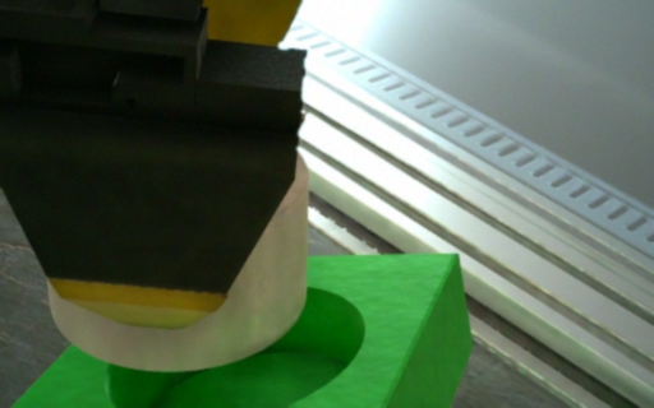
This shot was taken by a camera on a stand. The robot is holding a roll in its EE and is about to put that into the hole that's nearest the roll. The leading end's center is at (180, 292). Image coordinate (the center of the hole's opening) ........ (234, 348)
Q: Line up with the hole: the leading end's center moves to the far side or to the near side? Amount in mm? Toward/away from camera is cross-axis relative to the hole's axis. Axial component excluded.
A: 15.7 mm to the near side
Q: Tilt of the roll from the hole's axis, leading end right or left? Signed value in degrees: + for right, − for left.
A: -10
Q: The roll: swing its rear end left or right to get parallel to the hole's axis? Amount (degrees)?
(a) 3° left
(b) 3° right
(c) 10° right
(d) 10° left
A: d
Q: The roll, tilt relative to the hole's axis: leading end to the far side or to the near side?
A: far side
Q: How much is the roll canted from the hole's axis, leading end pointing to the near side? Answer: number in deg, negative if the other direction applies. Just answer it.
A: -10
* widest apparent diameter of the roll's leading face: 256 px
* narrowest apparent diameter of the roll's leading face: 145 px
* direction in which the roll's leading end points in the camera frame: [-0.03, 0.86, 0.51]
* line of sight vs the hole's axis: 61°
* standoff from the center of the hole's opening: 11.9 mm
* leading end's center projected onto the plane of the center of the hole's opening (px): (190, 331)
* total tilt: 14°
